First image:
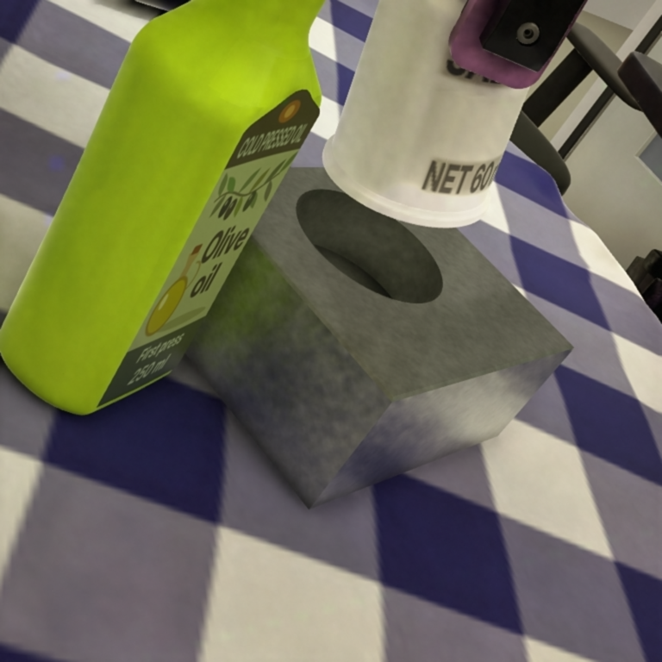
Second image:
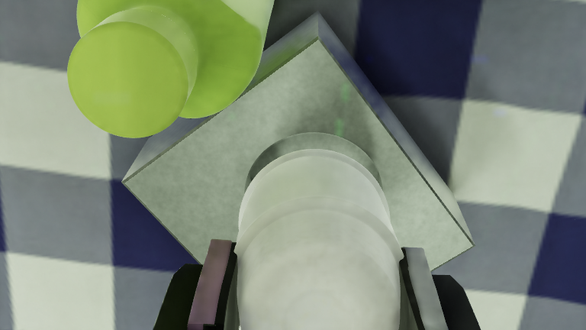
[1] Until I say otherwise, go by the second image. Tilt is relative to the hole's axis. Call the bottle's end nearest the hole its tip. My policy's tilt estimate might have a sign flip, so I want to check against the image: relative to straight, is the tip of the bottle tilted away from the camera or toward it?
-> The tip is tilted away from the camera.
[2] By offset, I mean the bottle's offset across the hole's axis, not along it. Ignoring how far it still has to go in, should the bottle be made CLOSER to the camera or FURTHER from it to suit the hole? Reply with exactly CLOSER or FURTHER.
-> FURTHER
